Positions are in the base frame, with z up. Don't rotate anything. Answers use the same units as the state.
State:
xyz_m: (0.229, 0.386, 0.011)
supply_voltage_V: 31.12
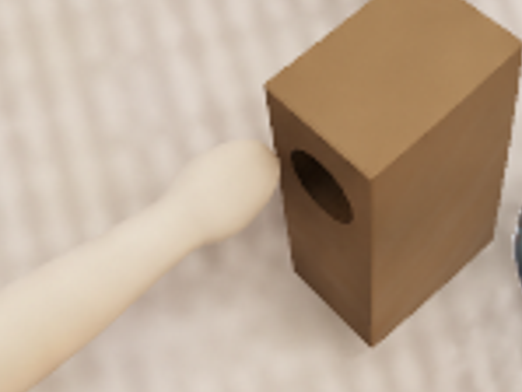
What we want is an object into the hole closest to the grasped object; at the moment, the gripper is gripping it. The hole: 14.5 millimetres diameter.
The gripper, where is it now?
(0.229, 0.386, 0.011)
